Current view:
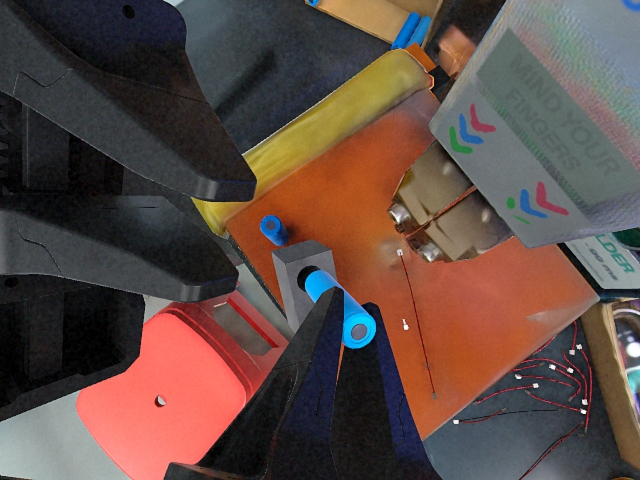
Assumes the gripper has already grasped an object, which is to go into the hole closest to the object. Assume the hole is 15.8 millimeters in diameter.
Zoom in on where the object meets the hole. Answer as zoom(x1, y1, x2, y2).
zoom(250, 200, 380, 330)
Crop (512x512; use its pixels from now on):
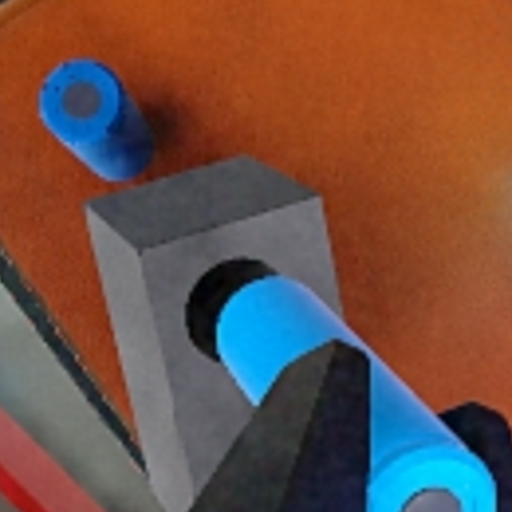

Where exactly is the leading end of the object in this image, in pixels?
(268, 327)

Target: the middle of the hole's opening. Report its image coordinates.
(238, 311)

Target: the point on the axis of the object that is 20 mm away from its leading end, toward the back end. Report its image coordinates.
(321, 391)

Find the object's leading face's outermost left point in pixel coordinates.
(214, 333)

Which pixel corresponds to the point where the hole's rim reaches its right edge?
(289, 305)

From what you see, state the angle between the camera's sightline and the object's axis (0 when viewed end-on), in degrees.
28

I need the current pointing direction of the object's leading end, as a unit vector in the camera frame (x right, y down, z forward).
[-0.31, -0.24, 0.92]

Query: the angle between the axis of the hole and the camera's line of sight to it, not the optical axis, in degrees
26

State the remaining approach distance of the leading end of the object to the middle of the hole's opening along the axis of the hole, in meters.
0.0225 m

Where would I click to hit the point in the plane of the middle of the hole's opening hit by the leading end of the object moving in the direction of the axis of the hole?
(211, 281)

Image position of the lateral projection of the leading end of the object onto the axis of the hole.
(297, 360)

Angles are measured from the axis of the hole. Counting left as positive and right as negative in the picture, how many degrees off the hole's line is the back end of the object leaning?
3°

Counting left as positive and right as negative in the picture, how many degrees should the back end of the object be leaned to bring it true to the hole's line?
-3°

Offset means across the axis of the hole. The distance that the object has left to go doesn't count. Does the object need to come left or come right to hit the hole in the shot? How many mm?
Right, 3.9 mm

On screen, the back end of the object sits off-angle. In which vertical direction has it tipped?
Down

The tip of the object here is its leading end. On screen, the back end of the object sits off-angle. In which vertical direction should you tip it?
Up

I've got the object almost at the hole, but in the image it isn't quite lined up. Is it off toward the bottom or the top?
top

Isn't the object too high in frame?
Yes
